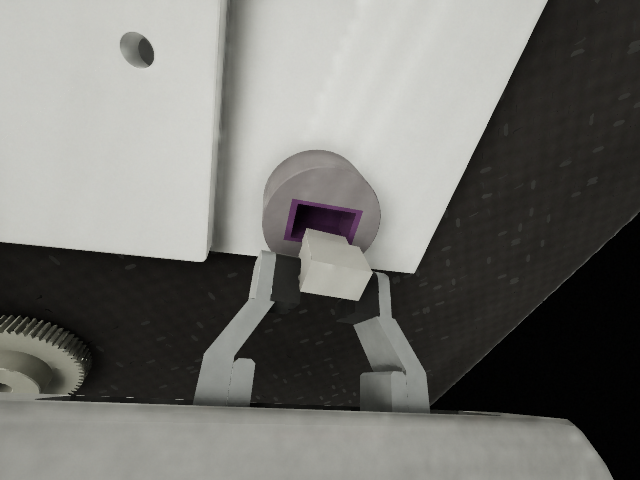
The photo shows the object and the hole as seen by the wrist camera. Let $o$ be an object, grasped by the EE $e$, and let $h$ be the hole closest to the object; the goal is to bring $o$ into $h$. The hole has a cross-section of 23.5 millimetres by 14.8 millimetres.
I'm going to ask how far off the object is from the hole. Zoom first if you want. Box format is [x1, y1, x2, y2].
[270, 190, 390, 310]
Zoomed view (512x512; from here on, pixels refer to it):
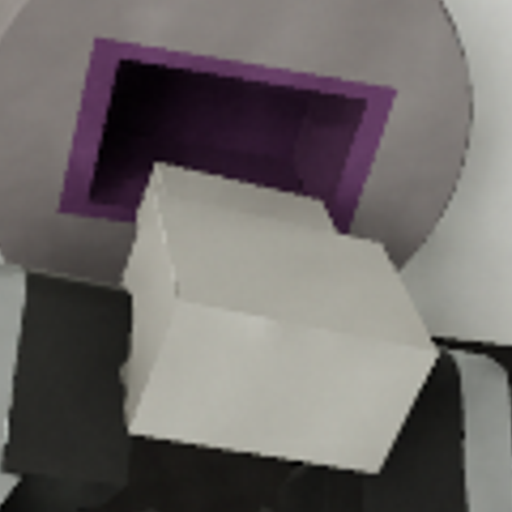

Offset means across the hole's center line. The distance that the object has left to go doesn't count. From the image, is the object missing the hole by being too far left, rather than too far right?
Yes

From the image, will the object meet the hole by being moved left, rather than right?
No

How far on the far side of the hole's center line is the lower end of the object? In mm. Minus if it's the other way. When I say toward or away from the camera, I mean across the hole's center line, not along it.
5.2

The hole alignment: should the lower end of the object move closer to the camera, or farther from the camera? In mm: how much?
Closer, 5.2 mm

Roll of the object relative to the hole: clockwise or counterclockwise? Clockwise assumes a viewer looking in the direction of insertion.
Clockwise

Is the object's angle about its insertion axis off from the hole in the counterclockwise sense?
No.

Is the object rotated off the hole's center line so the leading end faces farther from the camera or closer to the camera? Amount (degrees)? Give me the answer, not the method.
Farther, 0.5 deg

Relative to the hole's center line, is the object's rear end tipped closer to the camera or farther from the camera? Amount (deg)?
Closer, 0.5 deg
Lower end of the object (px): (226, 218)
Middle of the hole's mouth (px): (226, 151)
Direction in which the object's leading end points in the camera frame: [-0.16, -0.50, 0.85]
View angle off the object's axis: 32.3 deg
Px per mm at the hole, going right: 10.8
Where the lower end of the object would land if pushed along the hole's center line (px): (221, 202)
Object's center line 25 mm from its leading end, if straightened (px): (278, 388)
